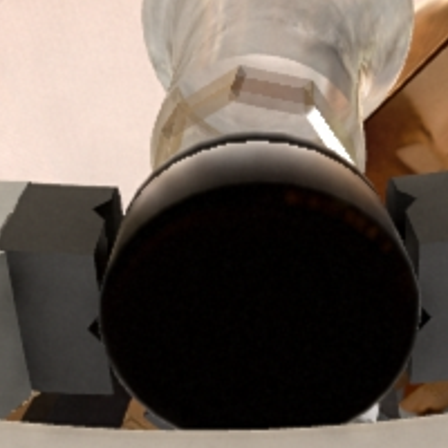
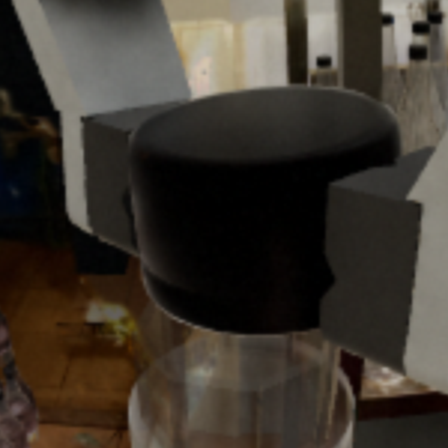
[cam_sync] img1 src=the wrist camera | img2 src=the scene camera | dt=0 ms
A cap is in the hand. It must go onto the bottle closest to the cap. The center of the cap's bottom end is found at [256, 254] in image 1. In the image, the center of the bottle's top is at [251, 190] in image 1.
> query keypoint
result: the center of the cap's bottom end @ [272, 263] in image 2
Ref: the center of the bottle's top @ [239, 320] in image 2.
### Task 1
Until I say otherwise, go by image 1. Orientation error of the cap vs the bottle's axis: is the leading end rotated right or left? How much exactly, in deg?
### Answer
left, 5 degrees

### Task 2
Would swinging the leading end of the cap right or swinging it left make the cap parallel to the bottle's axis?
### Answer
right

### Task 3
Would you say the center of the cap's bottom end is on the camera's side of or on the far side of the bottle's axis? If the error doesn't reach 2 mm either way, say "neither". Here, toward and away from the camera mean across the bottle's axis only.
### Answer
far side
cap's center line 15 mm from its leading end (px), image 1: [260, 320]
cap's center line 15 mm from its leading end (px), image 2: [263, 141]
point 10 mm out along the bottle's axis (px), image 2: [237, 245]
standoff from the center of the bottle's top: 4.5 mm
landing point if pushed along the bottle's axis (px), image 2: [272, 295]
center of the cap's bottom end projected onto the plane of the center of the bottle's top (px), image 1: [258, 239]

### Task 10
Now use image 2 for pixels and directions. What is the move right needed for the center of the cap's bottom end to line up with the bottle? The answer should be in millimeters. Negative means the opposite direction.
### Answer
-3.8

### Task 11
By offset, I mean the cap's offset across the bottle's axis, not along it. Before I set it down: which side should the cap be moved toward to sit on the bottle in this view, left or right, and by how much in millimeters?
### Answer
Left, 3.8 millimeters
